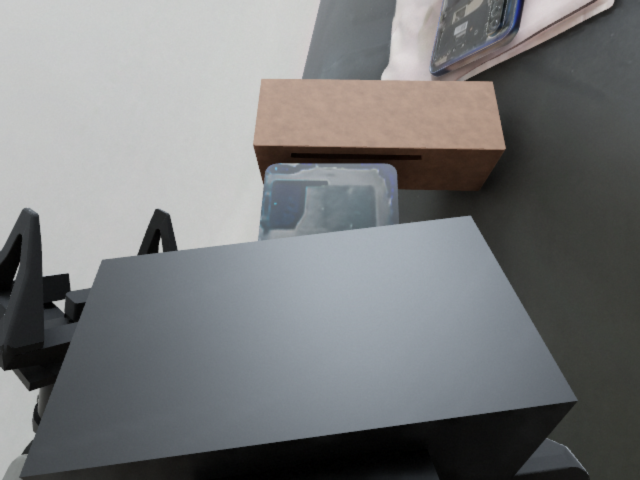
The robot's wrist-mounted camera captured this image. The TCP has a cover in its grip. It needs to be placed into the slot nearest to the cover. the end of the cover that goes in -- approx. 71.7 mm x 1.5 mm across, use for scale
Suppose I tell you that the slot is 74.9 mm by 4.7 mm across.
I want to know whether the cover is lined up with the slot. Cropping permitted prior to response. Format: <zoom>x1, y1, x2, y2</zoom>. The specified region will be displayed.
<zoom>190, 80, 470, 360</zoom>
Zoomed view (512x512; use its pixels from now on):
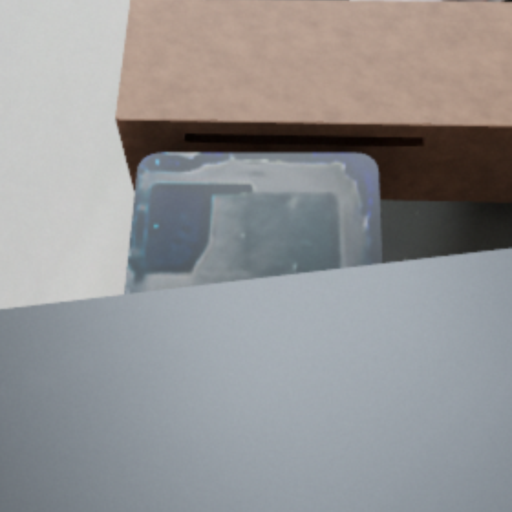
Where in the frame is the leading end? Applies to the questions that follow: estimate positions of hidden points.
[255, 152]
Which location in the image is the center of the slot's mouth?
[303, 140]
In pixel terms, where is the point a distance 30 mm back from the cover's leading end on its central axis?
[254, 240]
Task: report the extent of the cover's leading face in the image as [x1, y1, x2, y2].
[147, 150, 365, 154]
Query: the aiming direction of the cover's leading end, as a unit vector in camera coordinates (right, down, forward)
[0.02, -0.91, 0.42]
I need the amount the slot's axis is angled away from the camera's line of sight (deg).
53 deg
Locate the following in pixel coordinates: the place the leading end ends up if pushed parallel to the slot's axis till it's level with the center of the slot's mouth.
[256, 129]
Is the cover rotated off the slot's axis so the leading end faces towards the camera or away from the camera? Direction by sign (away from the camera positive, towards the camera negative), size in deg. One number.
0
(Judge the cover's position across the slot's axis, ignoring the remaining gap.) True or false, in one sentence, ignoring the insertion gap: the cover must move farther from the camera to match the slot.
True, it must move farther from the camera.
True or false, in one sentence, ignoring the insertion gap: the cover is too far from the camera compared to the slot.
False, it is not too far from the camera.
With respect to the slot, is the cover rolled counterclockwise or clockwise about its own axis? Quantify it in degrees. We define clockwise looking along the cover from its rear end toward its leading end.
Counterclockwise, 1 deg
